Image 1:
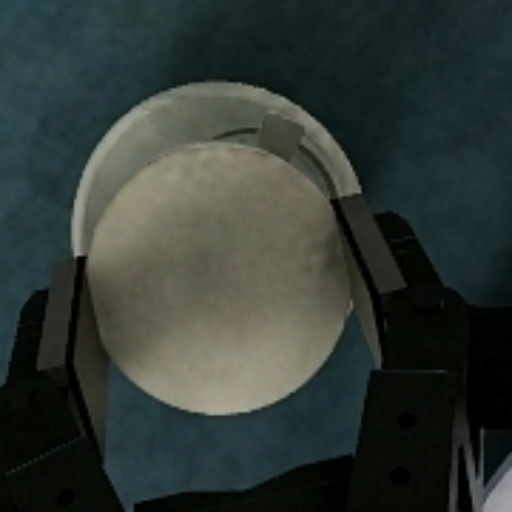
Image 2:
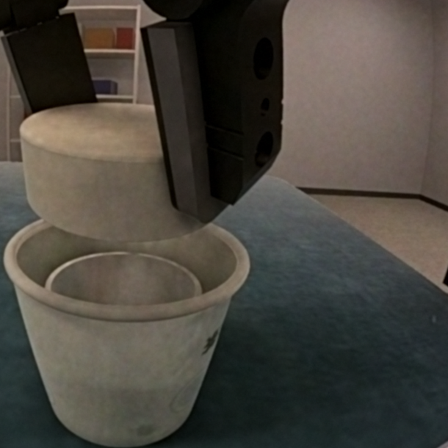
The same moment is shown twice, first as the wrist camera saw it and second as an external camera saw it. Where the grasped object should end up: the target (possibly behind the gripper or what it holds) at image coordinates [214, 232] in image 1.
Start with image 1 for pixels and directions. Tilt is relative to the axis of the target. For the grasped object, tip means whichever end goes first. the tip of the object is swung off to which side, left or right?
left
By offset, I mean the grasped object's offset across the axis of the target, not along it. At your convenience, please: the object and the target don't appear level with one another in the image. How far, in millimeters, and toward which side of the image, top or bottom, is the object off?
Toward the bottom, 3.0 mm
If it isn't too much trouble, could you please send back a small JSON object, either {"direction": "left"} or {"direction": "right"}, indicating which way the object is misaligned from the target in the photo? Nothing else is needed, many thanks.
{"direction": "right"}
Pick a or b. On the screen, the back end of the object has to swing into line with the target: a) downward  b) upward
b
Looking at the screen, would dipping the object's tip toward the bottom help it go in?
Yes
